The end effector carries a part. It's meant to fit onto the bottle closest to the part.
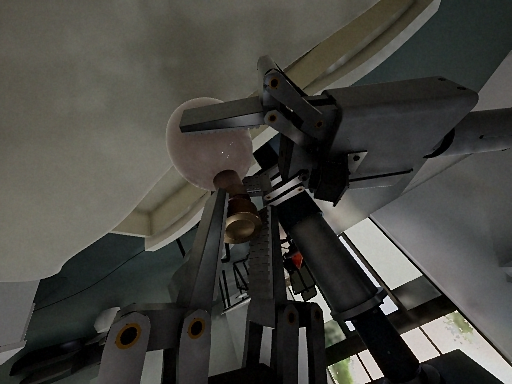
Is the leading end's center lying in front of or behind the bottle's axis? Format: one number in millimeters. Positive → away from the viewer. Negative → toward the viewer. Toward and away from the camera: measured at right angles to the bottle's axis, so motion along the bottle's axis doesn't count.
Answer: -2.0
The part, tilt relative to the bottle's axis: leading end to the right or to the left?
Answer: Right
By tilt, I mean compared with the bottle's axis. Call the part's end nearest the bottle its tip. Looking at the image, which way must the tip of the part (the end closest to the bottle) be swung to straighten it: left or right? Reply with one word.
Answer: left
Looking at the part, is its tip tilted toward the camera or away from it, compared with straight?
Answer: away
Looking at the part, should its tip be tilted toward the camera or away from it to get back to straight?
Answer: toward
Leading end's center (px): (236, 214)
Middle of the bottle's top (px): (236, 204)
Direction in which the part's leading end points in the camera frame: [-0.24, -0.58, 0.78]
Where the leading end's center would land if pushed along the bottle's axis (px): (232, 204)
